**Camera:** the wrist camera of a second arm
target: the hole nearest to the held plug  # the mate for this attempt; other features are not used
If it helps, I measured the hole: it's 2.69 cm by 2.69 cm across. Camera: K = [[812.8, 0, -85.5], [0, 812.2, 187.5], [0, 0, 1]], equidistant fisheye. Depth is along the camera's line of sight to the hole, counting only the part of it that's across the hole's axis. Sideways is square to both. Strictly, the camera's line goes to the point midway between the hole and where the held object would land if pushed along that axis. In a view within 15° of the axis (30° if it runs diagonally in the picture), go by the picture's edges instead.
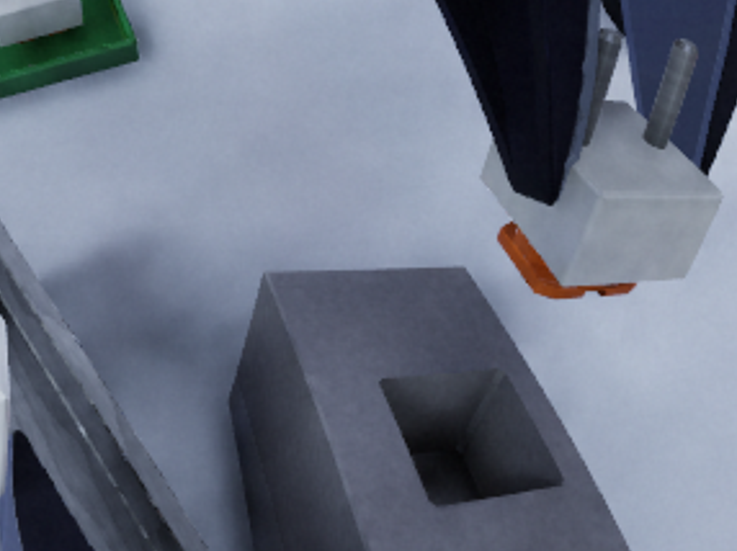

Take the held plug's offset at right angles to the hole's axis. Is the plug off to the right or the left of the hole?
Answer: It's off to the right.

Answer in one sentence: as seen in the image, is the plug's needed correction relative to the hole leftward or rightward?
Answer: Its needed correction is leftward.

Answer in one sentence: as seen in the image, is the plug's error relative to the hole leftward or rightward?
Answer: Its error is rightward.

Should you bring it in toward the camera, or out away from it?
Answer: In toward the camera

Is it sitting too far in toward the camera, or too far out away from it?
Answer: Too far out away from it
